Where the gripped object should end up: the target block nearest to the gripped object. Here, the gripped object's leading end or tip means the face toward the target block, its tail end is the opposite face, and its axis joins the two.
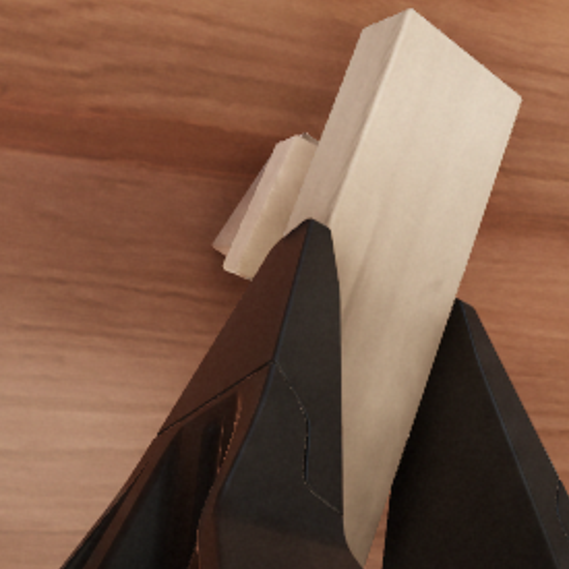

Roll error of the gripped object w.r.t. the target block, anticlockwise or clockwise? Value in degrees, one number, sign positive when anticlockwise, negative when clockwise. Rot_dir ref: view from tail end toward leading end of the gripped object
0
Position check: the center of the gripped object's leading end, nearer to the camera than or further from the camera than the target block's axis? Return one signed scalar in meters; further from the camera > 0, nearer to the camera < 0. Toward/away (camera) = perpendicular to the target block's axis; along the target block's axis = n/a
-0.0008
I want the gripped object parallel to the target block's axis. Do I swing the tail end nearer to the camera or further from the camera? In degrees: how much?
15 degrees nearer
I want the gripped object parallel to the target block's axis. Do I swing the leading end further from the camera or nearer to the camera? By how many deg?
15 degrees further
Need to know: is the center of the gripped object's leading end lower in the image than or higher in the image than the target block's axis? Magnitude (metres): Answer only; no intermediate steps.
0.0097 m lower
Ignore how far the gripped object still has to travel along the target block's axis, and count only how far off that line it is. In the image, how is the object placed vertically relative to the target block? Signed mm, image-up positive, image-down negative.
-9.7 mm
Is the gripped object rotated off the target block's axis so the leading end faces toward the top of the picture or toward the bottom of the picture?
Down
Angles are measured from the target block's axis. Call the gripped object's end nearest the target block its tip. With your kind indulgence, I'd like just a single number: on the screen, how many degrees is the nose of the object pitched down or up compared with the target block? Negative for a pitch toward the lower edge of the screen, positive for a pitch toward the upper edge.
-4°
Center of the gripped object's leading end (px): (339, 289)
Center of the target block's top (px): (333, 234)
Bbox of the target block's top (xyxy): [232, 130, 426, 333]
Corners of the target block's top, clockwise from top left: (296, 130), (426, 200), (367, 333), (232, 272)
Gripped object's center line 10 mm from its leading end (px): (371, 291)
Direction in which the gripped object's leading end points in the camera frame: [-0.57, -0.05, 0.82]
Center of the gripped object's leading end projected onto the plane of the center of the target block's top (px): (321, 284)
